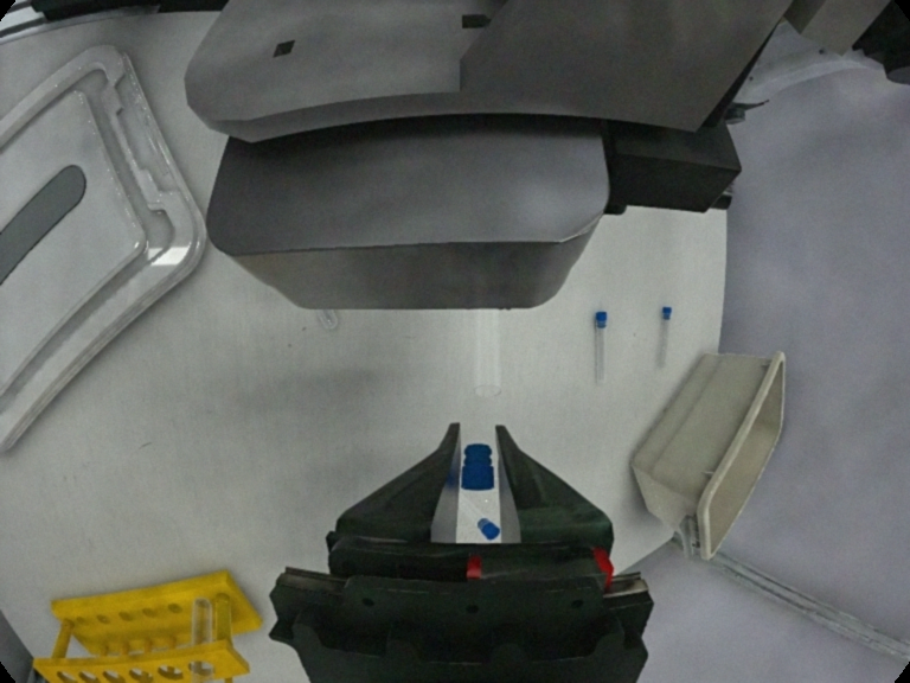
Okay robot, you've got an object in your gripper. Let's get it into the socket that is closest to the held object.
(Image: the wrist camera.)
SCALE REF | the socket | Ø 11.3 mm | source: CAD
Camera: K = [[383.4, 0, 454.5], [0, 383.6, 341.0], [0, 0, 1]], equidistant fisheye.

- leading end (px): (477, 446)
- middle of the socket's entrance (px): (487, 391)
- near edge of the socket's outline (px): (487, 385)
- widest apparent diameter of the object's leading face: 28 px
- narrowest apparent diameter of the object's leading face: 7 px
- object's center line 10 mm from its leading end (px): (477, 471)
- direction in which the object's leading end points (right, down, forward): [0.03, -0.86, 0.51]
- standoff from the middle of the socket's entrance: 26.4 mm
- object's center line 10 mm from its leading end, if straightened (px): (477, 471)
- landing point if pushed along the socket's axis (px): (478, 386)
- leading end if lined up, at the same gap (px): (487, 449)
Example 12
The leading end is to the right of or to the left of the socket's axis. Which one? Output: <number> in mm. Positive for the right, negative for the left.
-3.8
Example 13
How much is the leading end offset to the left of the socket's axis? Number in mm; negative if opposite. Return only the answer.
+3.8
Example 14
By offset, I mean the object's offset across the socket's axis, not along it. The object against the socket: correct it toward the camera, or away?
away
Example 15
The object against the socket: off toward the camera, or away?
toward the camera
